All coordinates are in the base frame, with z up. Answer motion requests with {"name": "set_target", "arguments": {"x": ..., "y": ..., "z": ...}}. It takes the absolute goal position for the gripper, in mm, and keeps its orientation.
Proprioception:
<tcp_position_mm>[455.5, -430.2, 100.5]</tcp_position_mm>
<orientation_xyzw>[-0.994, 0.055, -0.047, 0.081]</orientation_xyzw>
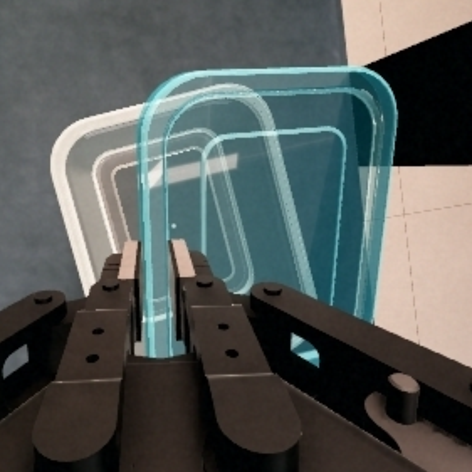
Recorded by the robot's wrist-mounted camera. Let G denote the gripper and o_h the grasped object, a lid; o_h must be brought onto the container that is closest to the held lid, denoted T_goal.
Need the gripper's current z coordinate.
100.5
